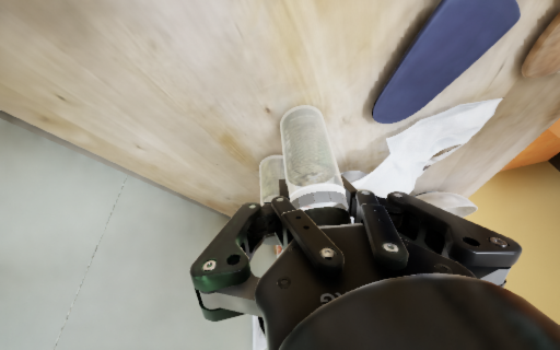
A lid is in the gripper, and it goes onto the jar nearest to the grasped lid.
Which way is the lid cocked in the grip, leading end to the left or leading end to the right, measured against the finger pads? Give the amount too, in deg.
Hard to tell from this view: somewhere between 29° left and 17° right. A closer look or another angle would help.
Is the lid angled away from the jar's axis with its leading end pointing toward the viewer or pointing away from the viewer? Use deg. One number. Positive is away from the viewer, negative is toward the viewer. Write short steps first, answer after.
If it were straight, the lid would be seen about 73° from end-on
It's seen about 69° from end-on
Its rear end leans 73 - 69 = 4° toward the viewer, so its leading end points away from the viewer
So: +4
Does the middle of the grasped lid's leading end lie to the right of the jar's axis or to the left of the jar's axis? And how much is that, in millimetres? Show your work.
Leading end at (317, 220), jar at (319, 213)
Gap along the axis ≈ 3.1 mm
Pushed straight on, it lands at (316, 217)
Its miss has a component of 3.1 px to the left
Scale that way ≈ 1.27 px/mm
Offset = 3.1 / 1.27 = 2.4 mm
So: left, 2.4 mm
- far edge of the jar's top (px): (320, 221)
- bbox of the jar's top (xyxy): [291, 201, 347, 222]
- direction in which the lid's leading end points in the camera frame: [-0.07, -0.80, 0.59]
